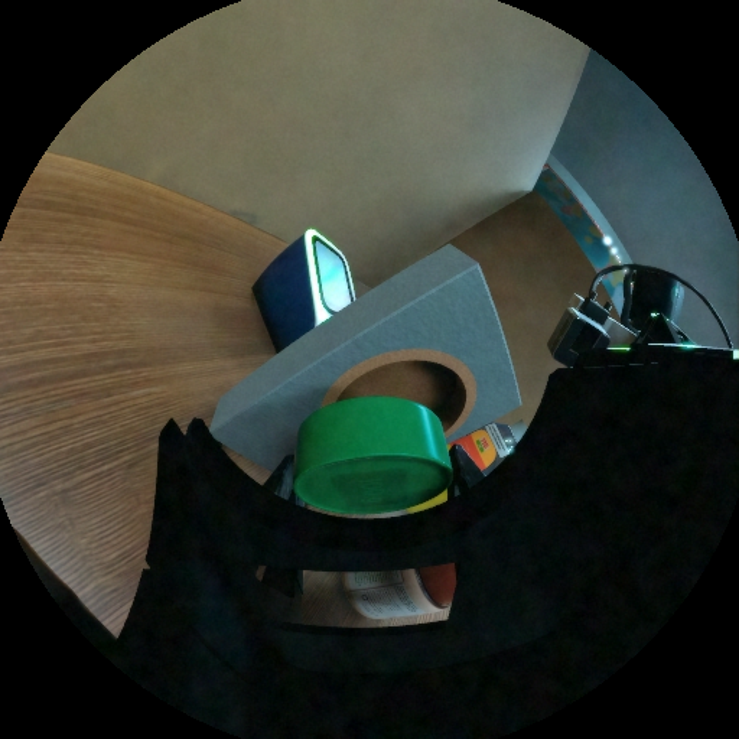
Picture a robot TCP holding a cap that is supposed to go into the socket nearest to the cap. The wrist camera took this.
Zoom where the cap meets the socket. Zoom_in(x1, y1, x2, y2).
zoom_in(150, 150, 550, 550)
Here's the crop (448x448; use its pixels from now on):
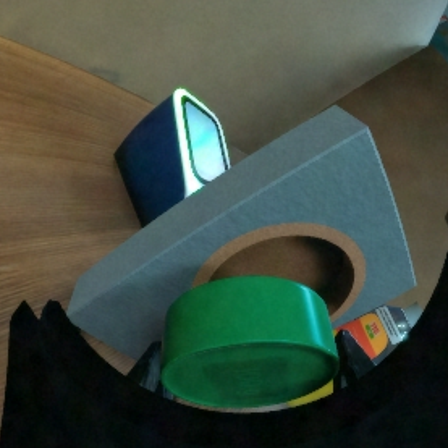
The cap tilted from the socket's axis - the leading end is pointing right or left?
right
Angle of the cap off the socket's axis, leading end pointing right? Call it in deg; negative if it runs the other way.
4
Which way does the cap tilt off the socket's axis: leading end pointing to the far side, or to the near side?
near side
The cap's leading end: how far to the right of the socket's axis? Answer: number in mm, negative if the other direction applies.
-17.6
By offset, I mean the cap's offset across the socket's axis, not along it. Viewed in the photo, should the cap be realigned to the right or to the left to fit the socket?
Right
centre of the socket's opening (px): (281, 296)
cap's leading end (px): (246, 329)
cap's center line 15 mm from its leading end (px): (248, 362)
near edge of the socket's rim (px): (274, 237)
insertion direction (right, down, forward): [-0.12, -0.64, 0.76]
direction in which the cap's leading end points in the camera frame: [-0.06, -0.68, 0.73]
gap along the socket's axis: 14.6 mm
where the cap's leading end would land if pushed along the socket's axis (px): (242, 302)
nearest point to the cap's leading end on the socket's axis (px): (288, 322)
